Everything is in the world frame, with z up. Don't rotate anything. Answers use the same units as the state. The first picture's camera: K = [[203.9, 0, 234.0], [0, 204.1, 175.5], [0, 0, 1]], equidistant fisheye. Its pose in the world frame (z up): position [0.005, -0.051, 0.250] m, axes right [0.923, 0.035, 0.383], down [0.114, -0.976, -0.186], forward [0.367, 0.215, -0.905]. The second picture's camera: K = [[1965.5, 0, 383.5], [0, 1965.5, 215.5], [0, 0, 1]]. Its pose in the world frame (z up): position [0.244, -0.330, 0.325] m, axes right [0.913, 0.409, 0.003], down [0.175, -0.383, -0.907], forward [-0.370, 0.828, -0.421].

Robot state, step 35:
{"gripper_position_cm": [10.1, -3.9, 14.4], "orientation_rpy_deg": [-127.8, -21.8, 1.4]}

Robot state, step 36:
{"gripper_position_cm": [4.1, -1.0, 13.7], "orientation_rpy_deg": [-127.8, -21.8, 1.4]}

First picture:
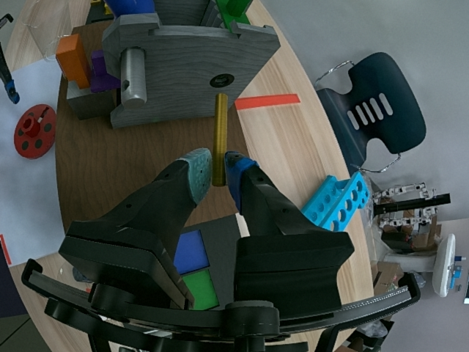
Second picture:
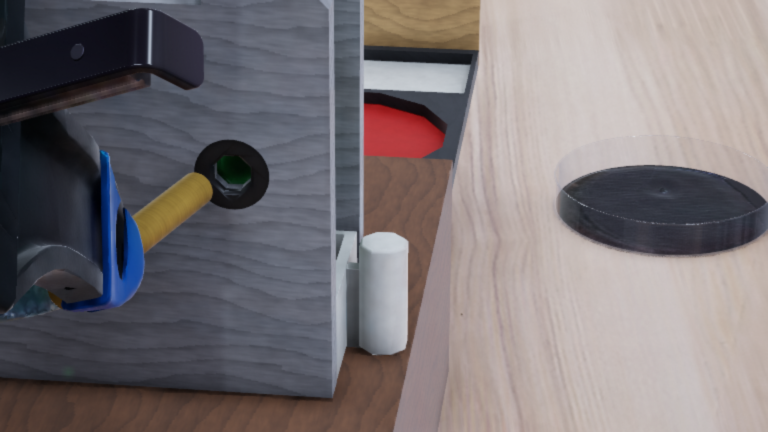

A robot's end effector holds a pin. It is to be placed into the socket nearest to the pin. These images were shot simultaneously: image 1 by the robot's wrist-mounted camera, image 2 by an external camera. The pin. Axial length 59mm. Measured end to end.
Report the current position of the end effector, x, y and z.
[4.1, -1.0, 13.7]
